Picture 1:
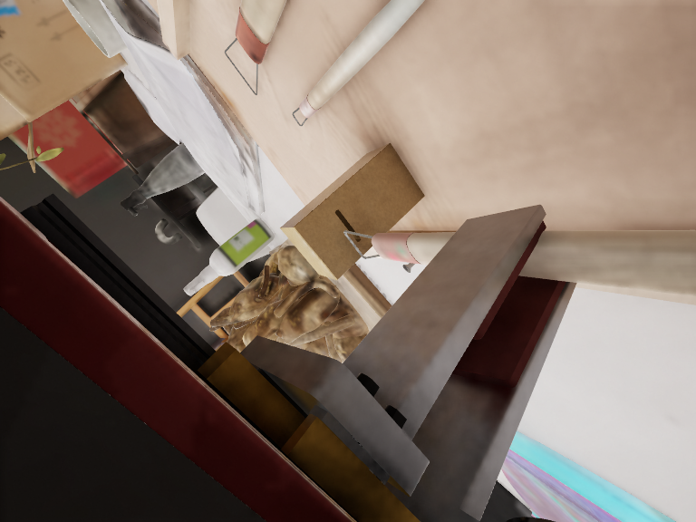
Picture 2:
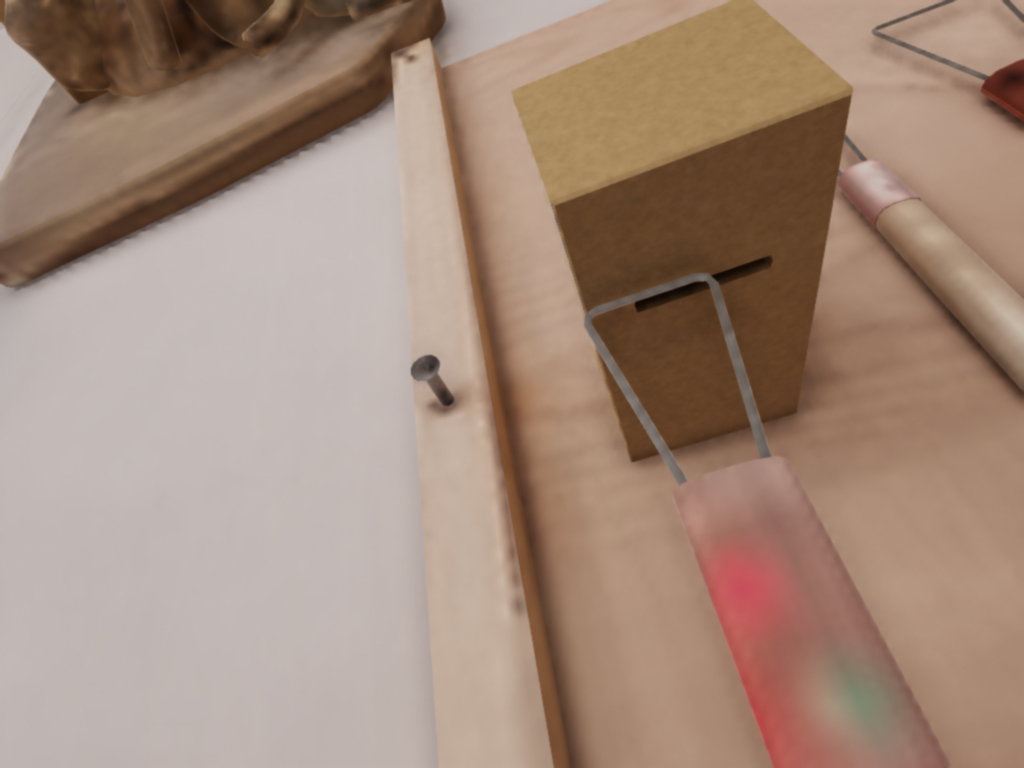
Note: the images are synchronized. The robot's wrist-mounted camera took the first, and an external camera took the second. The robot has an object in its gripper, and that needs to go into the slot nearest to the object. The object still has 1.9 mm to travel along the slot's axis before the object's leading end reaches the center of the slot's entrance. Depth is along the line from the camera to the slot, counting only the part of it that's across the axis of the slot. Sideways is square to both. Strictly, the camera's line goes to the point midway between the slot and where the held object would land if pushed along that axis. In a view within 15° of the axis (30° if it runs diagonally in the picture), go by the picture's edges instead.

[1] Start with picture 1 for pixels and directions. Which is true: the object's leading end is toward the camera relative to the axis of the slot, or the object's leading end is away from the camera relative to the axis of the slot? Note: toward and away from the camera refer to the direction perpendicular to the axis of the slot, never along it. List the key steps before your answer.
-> Picture 1: leading end at (353, 244), slot at (348, 226)
Picture 2: leading end at (643, 291), slot at (702, 284)
Let g be the gap along the axis, d the offset away from picture 1's camera, and s the offset downward in picture 1
s ≈ 11.1 mm
In picture 1 it looks 2.6 mm out along the axis: 0.4 g + 0.91 d - 0.06 s = 2.6
In picture 2 it looks -3.6 mm out along the axis: 0.76 g + 0.35 d - 0.54 s = -3.6
Solving: g = 1.9 mm, d = 2.8 mm
Final answer: away
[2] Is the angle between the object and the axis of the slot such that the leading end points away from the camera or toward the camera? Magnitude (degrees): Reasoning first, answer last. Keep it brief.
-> Leading end at (353, 244)
50 mm back along its center line: (397, 247)
If it were straight, that would be at (397, 248)
The difference has a component of 0.9 px away from the camera
At about 1.82 px/mm, that's 0.9 / 1.82 = 0.5 mm
Its tail end leans asin(0.5 / 50) = 1° that way, so its leading end points toward the camera
Final answer: toward, 1°
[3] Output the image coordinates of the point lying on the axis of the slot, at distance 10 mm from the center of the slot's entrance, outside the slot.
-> (355, 225)
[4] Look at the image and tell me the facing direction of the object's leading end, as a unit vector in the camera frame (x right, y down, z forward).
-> [-0.41, -0.07, 0.91]
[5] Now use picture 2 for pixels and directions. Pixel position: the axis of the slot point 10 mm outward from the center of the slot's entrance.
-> (725, 326)
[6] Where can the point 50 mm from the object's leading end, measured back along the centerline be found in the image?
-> (781, 600)
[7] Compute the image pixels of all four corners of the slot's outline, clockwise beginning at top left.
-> (633, 302), (773, 254), (772, 267), (635, 313)
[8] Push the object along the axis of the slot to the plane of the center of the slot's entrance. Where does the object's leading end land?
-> (640, 283)
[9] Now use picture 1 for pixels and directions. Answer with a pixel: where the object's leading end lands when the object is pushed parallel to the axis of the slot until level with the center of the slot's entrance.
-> (352, 244)
